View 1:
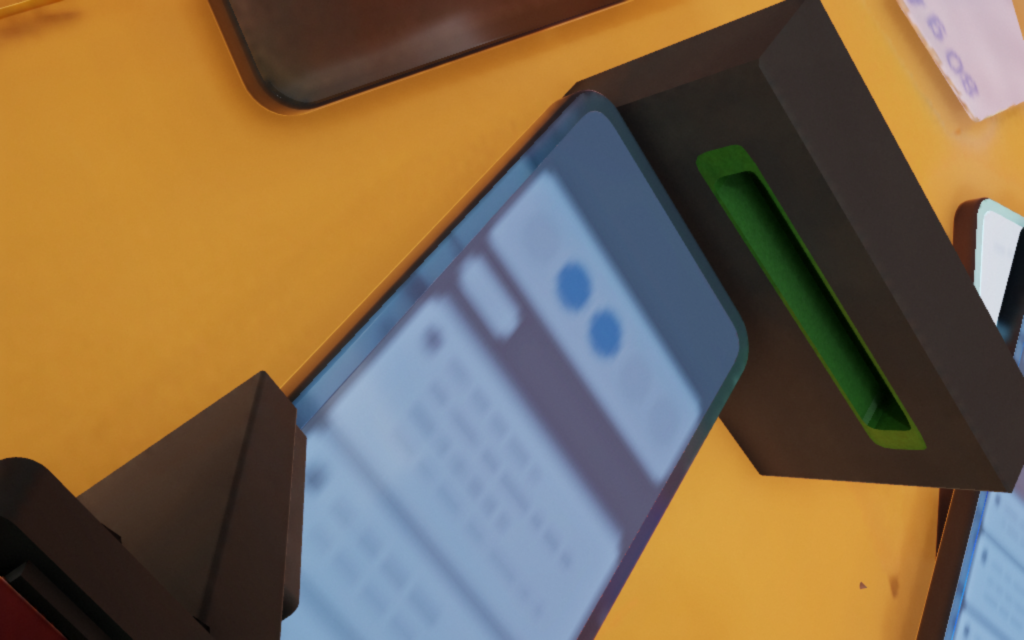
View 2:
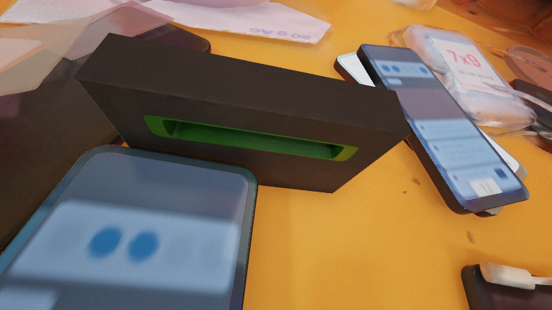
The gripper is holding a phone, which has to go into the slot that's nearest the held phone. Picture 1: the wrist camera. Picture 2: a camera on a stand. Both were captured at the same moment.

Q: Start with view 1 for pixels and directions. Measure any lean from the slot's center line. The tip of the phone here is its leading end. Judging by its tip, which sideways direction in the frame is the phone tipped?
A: Left

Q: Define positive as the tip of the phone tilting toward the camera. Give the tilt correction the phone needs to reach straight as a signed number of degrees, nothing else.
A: 7

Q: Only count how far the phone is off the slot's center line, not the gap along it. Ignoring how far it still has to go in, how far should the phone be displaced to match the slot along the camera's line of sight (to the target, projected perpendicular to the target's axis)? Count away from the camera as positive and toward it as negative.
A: +4 mm

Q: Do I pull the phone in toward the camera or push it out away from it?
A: Push it out away from the camera, 4 mm.

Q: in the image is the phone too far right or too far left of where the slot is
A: too far left

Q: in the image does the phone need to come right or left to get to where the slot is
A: right

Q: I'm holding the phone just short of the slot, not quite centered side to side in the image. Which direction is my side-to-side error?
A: Leftward.
